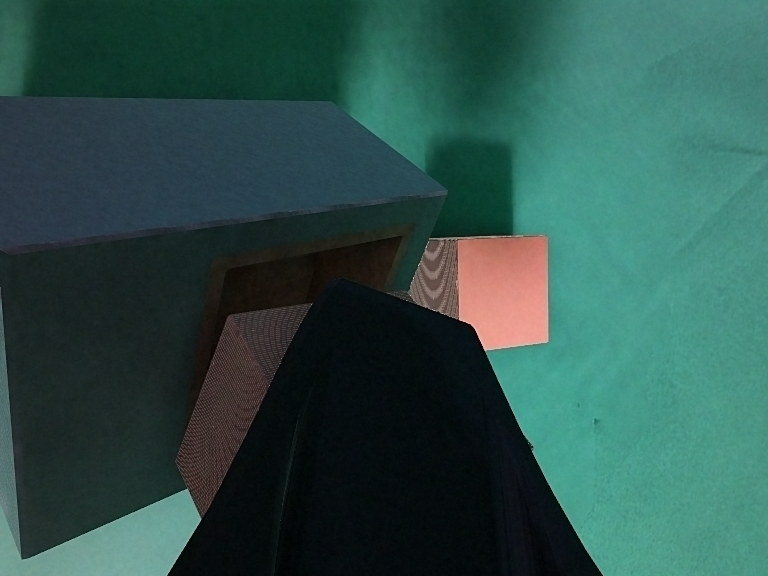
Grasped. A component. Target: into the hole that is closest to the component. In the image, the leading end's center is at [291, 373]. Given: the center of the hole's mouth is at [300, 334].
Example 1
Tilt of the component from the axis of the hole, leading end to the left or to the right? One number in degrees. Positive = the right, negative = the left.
6.4

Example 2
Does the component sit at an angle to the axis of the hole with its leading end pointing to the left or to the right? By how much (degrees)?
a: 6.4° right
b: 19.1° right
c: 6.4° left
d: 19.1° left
a

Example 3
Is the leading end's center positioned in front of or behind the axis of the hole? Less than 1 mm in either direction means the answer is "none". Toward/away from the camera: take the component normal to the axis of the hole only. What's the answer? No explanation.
In front

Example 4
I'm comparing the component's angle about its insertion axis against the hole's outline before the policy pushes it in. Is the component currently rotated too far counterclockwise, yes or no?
No.

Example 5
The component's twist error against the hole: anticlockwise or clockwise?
The twist error is clockwise.

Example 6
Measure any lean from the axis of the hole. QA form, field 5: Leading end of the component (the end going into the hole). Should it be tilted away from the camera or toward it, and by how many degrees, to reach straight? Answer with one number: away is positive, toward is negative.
1.9°

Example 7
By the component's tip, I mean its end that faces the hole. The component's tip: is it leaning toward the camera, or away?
toward

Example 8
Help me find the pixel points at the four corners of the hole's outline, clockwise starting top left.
[225, 269], [403, 235], [349, 376], [194, 436]

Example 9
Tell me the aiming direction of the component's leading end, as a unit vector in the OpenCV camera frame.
[-0.54, -0.68, 0.50]

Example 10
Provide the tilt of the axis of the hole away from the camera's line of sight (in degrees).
57.2°

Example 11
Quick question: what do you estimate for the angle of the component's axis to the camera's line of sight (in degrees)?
61.7°

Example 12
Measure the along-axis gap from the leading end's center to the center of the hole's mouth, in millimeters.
7 mm

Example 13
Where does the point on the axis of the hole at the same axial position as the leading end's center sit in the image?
[324, 362]

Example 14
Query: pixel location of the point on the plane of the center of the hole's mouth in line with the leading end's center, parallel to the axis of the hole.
[267, 343]
